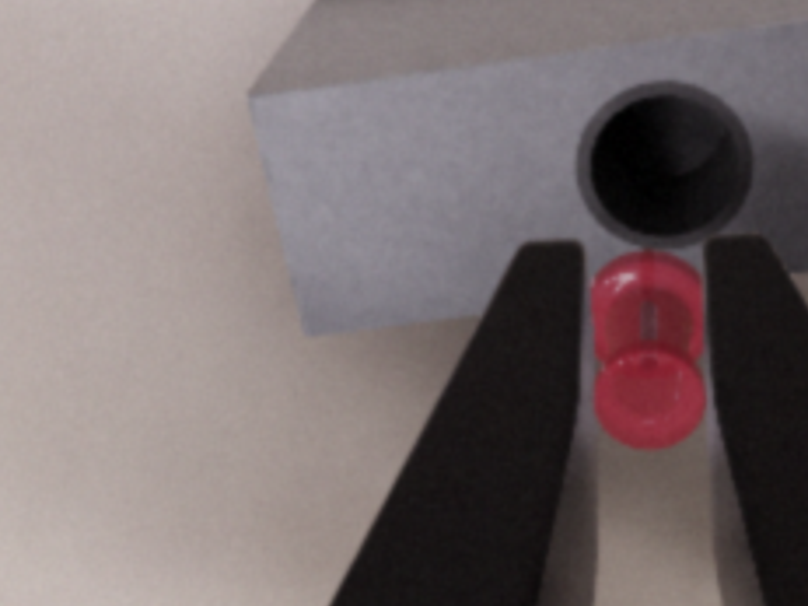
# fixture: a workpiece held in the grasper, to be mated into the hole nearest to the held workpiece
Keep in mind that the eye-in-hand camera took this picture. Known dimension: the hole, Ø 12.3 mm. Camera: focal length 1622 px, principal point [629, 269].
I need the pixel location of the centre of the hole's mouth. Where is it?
[664, 167]
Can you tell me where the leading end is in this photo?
[646, 243]
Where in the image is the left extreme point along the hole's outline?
[590, 172]
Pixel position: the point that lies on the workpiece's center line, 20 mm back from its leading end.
[649, 367]
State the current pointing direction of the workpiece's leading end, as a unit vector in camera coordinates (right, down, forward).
[0.00, -0.40, 0.92]
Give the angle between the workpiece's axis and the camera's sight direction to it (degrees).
23 degrees
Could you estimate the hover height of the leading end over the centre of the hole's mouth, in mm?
14.7 mm
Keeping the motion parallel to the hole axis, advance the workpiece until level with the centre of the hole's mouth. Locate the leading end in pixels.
[643, 176]
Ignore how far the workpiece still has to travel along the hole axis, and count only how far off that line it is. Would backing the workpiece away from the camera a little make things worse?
Yes
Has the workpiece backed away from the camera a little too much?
Yes
